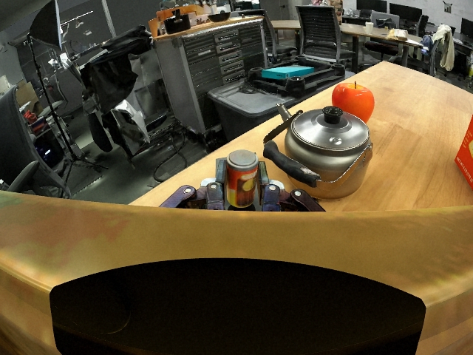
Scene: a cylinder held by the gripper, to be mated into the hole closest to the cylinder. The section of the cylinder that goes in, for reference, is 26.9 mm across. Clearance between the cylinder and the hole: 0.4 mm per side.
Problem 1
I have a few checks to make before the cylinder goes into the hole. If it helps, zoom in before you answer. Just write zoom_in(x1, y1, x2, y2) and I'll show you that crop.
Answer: zoom_in(180, 130, 290, 240)
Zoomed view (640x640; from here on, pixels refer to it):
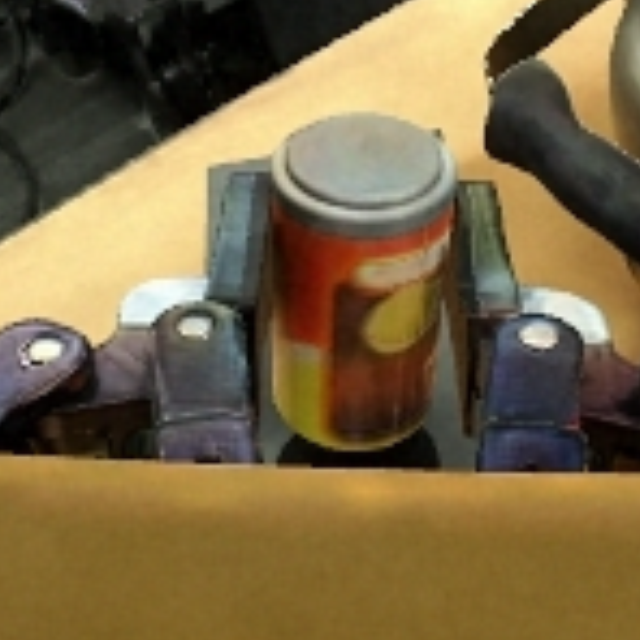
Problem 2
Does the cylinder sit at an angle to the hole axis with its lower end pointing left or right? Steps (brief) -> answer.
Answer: Lower end at (353, 395)
50 mm back along its center line: (364, 158)
If it were straight, that would be at (305, 165)
The difference has a component of 59.5 px right
At about 6.91 px/mm, that's 59.5 / 6.91 = 8.6 mm
Its top leans asin(8.6 / 50) = 10° that way, so its lower end points left
Answer: Left
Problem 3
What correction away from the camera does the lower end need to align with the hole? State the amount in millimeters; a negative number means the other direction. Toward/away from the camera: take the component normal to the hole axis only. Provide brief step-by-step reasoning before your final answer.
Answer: Lower end at (353, 395), hole at (355, 468)
Gap along the axis ≈ 3.7 mm
Pushed straight in, it lands at (356, 410)
Its miss has a component of 57.2 px away from the camera
Scale that way ≈ 4.43 px/mm
Offset = 57.2 / 4.43 = 12.9 mm
Answer: -12.9
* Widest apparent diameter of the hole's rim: 168 px
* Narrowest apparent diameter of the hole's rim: 126 px
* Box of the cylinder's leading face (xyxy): [274, 341, 432, 454]
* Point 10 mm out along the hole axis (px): (347, 429)
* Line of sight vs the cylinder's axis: 44°
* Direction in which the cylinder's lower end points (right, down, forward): [-0.02, 0.75, 0.66]
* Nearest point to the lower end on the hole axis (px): (352, 454)
